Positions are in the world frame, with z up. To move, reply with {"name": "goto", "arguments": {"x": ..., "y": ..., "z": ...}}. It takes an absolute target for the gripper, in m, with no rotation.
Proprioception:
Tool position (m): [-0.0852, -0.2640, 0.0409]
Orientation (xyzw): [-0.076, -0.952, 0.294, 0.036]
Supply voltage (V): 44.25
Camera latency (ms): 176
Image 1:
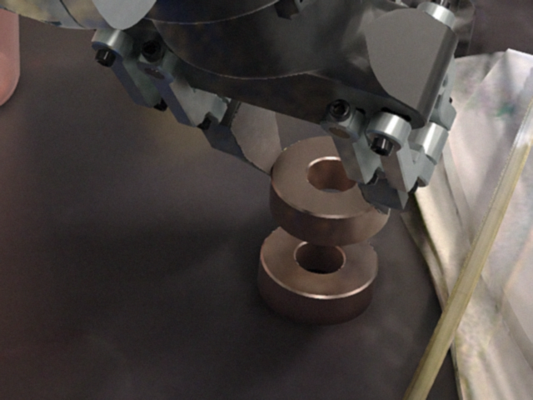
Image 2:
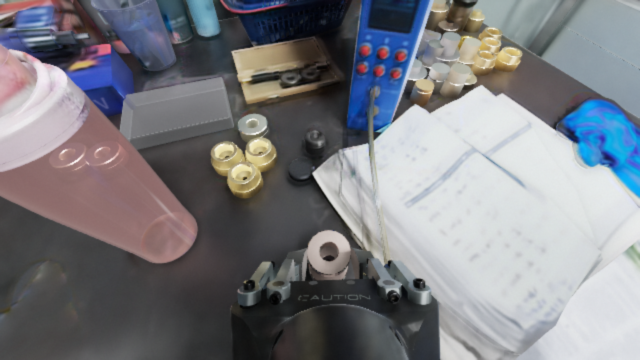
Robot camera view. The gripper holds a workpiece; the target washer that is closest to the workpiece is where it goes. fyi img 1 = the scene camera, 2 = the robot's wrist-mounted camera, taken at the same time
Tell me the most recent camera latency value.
176 ms
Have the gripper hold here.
{"name": "goto", "arguments": {"x": -0.0852, "y": -0.2640, "z": 0.0409}}
